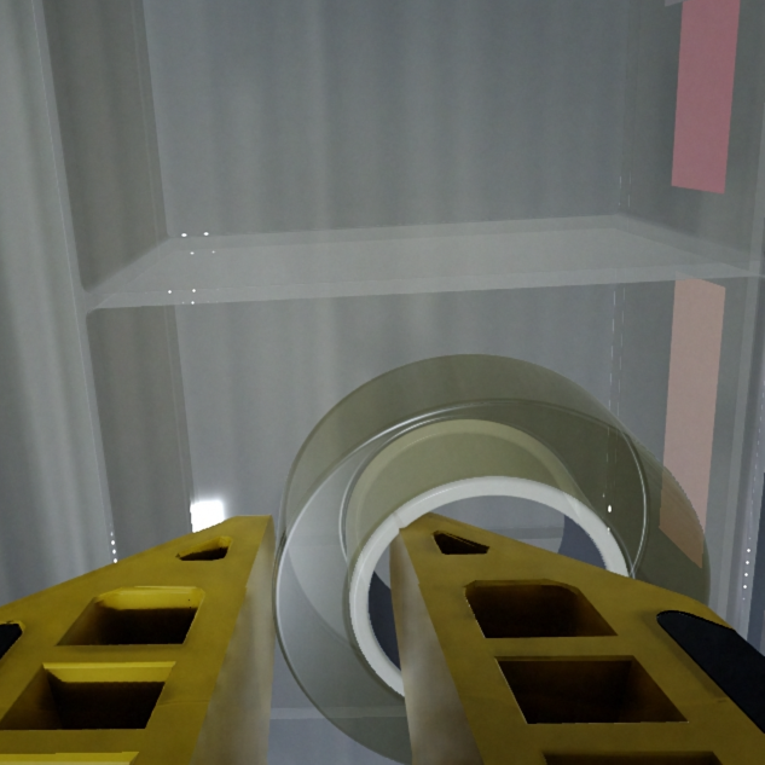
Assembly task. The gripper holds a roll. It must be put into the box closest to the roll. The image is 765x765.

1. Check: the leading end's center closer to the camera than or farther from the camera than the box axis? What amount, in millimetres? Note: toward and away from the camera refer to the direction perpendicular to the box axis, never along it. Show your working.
Leading end at (461, 525), box at (425, 515)
Gap along the axis ≈ 0.5 mm
Pushed straight in, it lands at (461, 523)
Its miss has a component of 17.0 px farther from the camera
Scale that way ≈ 6.11 px/mm
Offset = 17.0 / 6.11 = 2.8 mm
So: 2.8 mm farther

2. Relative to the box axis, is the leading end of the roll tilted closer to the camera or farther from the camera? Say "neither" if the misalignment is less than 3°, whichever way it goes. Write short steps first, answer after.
If it were straight, the roll would be seen about 33° from end-on
It's seen about 33° from end-on
Its rear end leans 33 - 33 = 0°
So: neither

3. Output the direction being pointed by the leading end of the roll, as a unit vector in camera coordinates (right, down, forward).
[0.03, -0.25, 0.97]

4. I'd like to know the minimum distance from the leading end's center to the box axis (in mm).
5.4
